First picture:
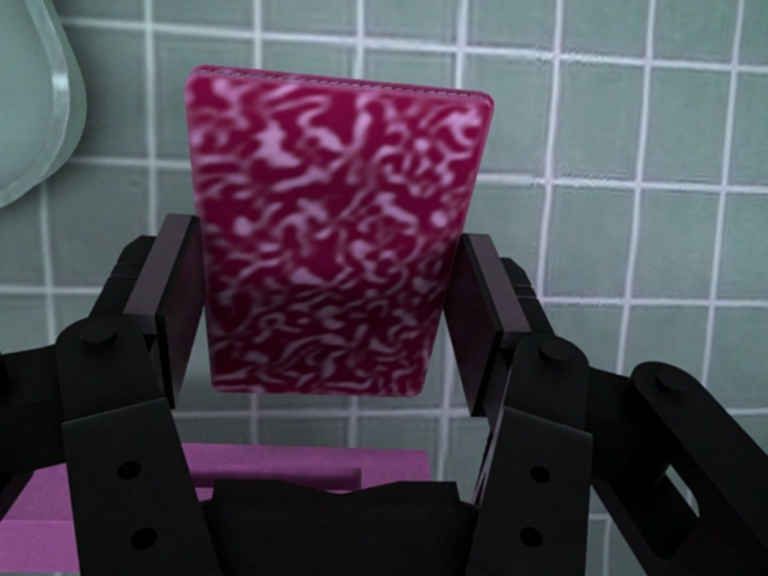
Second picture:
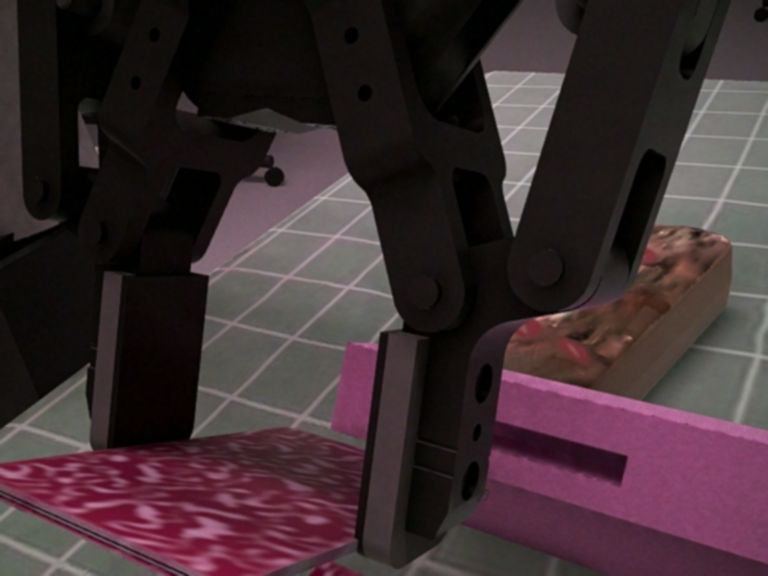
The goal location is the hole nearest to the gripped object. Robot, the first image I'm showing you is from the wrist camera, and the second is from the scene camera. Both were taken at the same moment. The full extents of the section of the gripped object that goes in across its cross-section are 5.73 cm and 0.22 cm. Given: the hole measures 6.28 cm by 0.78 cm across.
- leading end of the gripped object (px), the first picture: (318, 392)
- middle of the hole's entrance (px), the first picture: (257, 477)
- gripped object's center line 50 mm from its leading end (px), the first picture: (331, 248)
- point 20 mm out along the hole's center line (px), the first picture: (257, 438)
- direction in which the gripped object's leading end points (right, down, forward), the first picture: [-0.13, 0.75, 0.64]
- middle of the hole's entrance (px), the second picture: (504, 438)
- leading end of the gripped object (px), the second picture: (383, 459)
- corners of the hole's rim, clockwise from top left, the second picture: (403, 395), (627, 455), (621, 487), (398, 423)
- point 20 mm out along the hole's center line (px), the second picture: (472, 444)
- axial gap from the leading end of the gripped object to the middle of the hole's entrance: 32.4 mm
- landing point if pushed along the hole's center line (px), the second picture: (444, 448)
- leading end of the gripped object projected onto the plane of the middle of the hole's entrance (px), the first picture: (311, 458)

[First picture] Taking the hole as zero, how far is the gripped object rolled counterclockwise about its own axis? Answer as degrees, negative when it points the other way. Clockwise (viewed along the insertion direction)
0

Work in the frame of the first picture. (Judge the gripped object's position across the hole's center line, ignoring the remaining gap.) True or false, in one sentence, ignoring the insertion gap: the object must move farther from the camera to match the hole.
False, it must not move farther from the camera.

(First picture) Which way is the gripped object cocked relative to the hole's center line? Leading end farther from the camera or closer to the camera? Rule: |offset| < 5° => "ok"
ok

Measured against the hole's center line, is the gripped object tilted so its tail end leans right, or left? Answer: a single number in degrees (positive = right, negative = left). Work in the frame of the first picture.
-1

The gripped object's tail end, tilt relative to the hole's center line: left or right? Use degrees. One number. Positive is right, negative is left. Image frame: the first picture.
-1
